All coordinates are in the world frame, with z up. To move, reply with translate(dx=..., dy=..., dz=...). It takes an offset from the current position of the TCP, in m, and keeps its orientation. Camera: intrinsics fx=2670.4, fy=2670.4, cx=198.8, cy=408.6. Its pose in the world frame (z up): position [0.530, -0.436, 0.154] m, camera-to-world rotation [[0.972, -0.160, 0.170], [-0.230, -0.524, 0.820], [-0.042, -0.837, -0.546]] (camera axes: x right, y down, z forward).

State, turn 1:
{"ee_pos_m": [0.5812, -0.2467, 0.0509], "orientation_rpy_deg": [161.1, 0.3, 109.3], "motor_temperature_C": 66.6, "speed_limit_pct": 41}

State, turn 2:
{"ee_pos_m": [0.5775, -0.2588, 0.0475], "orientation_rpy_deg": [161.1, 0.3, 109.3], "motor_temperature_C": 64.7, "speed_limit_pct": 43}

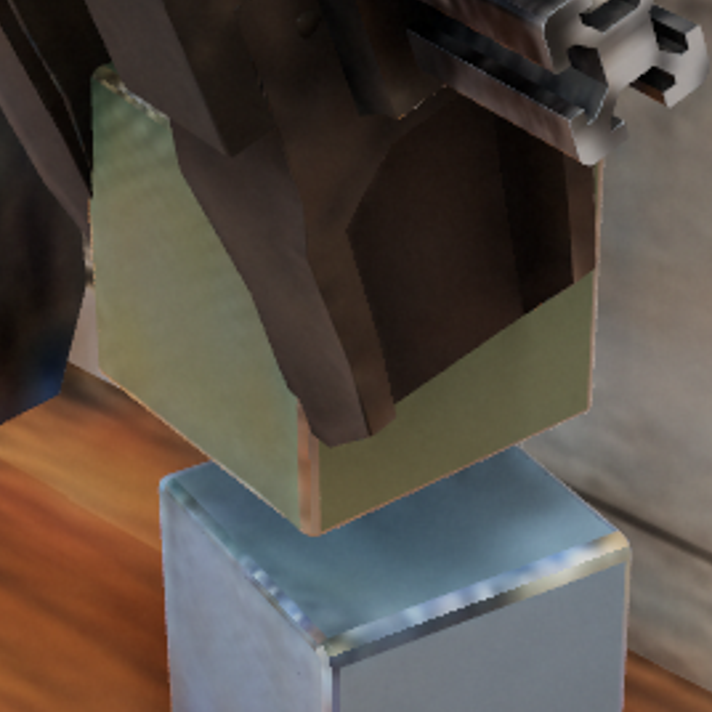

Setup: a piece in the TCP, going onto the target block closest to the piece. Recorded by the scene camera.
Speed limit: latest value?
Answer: 43%
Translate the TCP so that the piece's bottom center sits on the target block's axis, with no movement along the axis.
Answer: translate(dx=0.0031, dy=-0.0028, dz=0.0000)
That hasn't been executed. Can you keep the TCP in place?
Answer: translate(dx=0.0000, dy=0.0000, dz=0.0000)
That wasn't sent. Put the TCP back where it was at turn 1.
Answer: translate(dx=0.0037, dy=0.0121, dz=0.0034)
